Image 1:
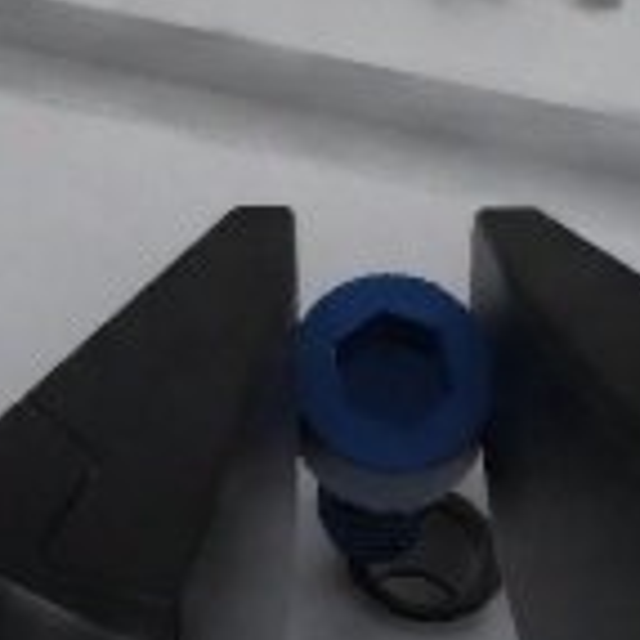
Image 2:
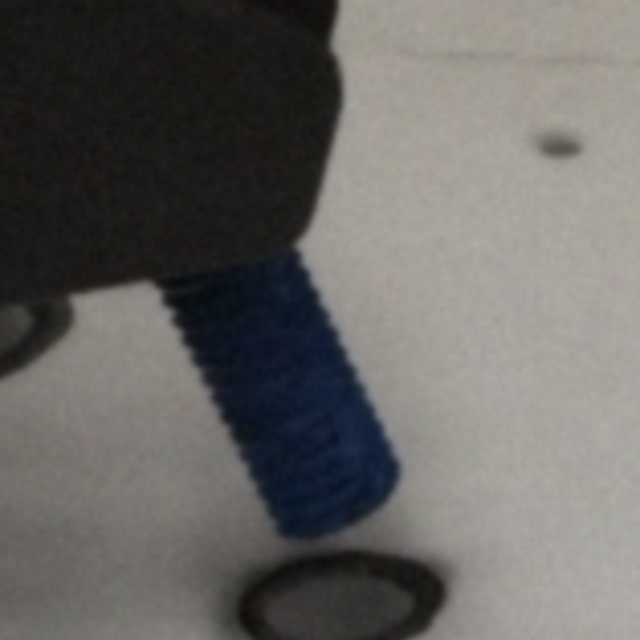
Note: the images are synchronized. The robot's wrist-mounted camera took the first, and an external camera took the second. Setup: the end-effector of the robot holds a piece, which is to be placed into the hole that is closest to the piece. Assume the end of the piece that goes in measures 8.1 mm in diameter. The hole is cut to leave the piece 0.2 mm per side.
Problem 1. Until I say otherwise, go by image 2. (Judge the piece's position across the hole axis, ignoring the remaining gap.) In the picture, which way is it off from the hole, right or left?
right
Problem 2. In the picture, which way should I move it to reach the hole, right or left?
left
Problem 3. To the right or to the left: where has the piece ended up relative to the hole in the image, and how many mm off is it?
To the right, 0.7 mm
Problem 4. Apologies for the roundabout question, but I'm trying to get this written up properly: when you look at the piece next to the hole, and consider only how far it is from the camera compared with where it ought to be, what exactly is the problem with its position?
It's too far from the camera
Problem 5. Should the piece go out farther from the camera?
No
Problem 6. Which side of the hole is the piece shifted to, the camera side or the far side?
The far side, 4.1 mm.
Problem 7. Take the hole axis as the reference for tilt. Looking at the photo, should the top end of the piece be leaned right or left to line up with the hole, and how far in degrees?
Right, 19°
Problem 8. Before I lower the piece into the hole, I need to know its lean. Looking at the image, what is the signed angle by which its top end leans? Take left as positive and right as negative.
19°
